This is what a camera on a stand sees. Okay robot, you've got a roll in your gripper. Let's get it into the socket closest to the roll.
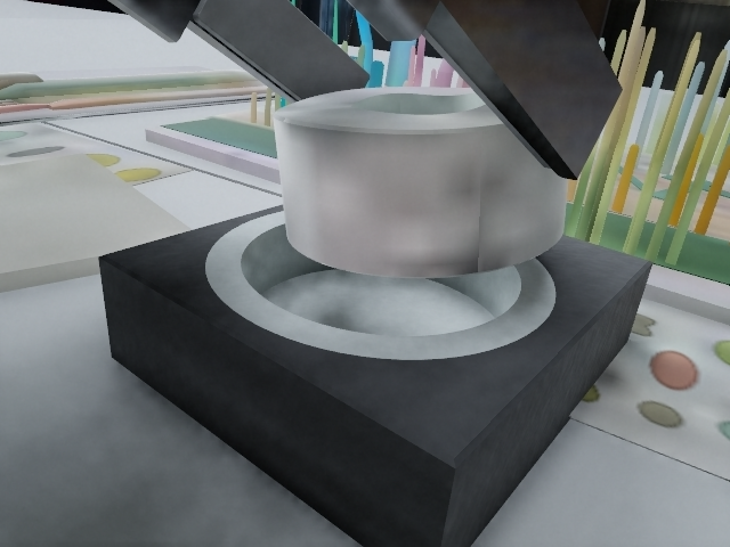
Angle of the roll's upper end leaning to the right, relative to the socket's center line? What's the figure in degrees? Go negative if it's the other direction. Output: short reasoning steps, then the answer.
Leading end at [422, 223]
20 mm back along its center line: [421, 141]
If it were straight, that would be at [432, 142]
The difference has a component of 11.6 px to the left
At about 4.36 px/mm, that's 11.6 / 4.36 = 2.7 mm
Its upper end leans asin(2.7 / 20) = 8° that way, so its leading end points to the right
So: -8
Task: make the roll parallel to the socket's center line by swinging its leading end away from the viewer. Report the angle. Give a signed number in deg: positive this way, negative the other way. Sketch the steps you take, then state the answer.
If it were straight, the roll would be seen about 70° from end-on
It's seen about 71° from end-on
Its upper end leans 71 - 70 = 1° away from the viewer, so its leading end points toward the viewer
So: 1
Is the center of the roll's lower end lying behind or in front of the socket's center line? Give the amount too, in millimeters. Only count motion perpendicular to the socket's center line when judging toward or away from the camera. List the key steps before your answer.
Leading end at [422, 223], socket at [381, 262]
Gap along the axis ≈ 8.8 mm
Pushed straight in, it lands at [418, 256]
Its miss has a component of 9.8 px away from the viewer
Scale that way ≈ 1.64 px/mm
Offset = 9.8 / 1.64 = 6.0 mm
So: 6.0 mm behind
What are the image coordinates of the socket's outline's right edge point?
[521, 278]
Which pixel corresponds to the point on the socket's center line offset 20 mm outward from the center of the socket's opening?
[389, 182]
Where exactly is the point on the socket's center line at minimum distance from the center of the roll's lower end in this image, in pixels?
[385, 228]
